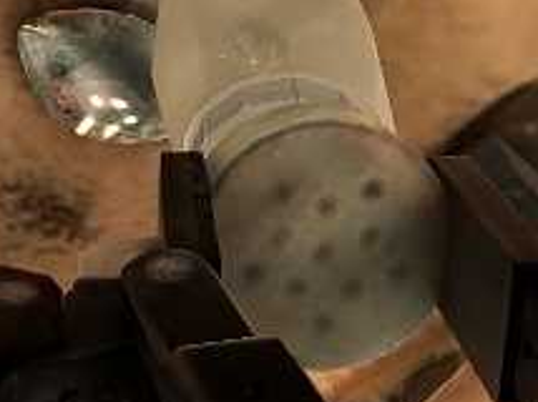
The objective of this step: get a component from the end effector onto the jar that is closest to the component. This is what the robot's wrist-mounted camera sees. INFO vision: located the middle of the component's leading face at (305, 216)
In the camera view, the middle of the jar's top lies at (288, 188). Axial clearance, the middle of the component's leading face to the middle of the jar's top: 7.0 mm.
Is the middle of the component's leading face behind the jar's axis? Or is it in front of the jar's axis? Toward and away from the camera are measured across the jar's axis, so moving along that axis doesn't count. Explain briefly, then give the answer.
Leading end at (305, 216), jar at (288, 188)
Gap along the axis ≈ 7.0 mm
Pushed straight on, it lands at (301, 194)
Its miss has a component of 7.9 px away from the viewer
Scale that way ≈ 4.89 px/mm
Offset = 7.9 / 4.89 = 1.6 mm
So: behind

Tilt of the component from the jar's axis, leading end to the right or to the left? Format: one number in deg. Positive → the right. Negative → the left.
-8

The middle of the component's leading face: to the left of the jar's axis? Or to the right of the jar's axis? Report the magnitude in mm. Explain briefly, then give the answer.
Leading end at (305, 216), jar at (288, 188)
Gap along the axis ≈ 7.0 mm
Pushed straight on, it lands at (301, 194)
Its miss has a component of 11.9 px to the right
Scale that way ≈ 5.72 px/mm
Offset = 11.9 / 5.72 = 2.1 mm
So: right, 2.1 mm

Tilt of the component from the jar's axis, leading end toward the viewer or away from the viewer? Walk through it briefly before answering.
Leading end at (305, 216)
10 mm back along its center line: (317, 236)
If it were straight, that would be at (311, 252)
The difference has a component of 13.6 px toward the viewer
At about 5.26 px/mm, that's 13.6 / 5.26 = 2.6 mm
Its rear end leans asin(2.6 / 10) = 15° that way, so its leading end points away from the viewer
So: away
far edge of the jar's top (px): (302, 271)
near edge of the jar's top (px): (273, 99)
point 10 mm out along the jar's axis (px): (293, 220)
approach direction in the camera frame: [0.06, -0.35, 0.93]
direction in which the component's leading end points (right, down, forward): [-0.02, -0.08, 1.00]
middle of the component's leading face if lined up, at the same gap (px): (292, 210)
